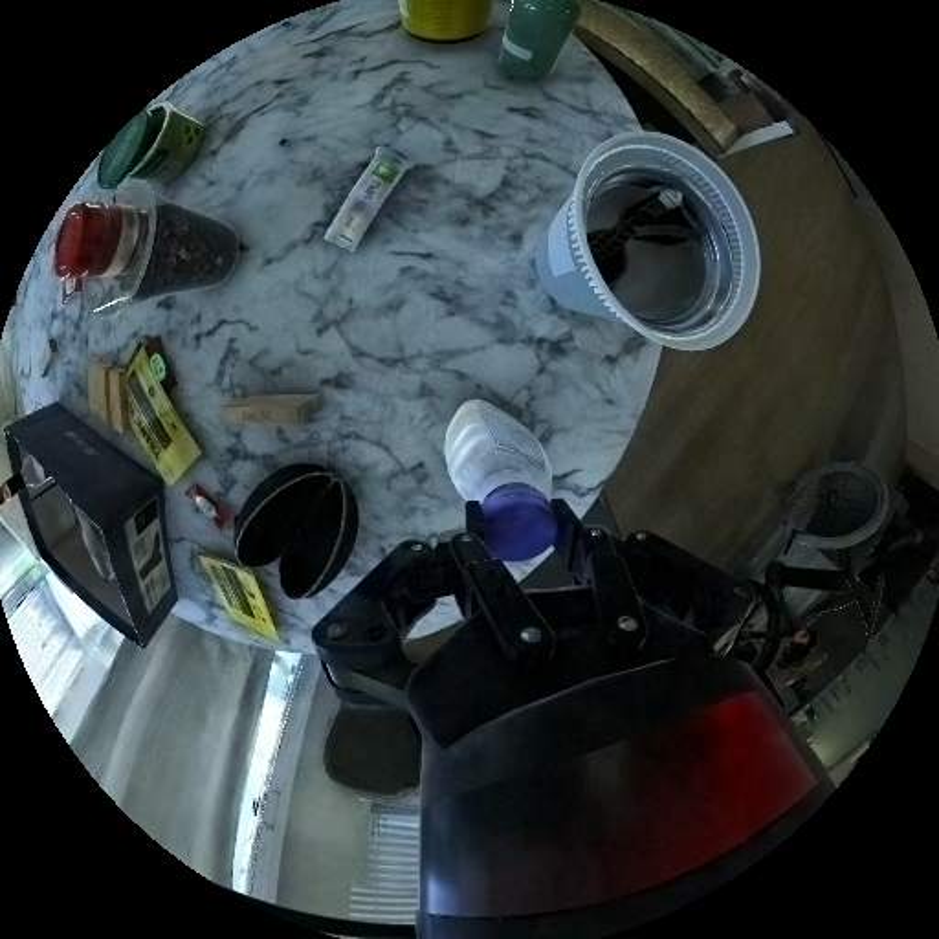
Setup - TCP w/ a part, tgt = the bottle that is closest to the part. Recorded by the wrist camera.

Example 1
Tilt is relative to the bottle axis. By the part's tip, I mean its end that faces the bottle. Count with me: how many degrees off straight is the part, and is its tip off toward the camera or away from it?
7.7 degrees, toward the camera.
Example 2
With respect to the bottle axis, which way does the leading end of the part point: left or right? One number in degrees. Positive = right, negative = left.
2.9
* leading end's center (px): [514, 516]
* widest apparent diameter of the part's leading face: 76 px
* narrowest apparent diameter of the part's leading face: 57 px
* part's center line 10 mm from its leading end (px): [517, 530]
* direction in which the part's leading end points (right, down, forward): [-0.04, -0.56, 0.83]
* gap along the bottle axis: 4.4 mm
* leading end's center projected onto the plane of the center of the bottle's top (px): [513, 511]
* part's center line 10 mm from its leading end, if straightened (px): [518, 527]
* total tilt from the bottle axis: 8.2°
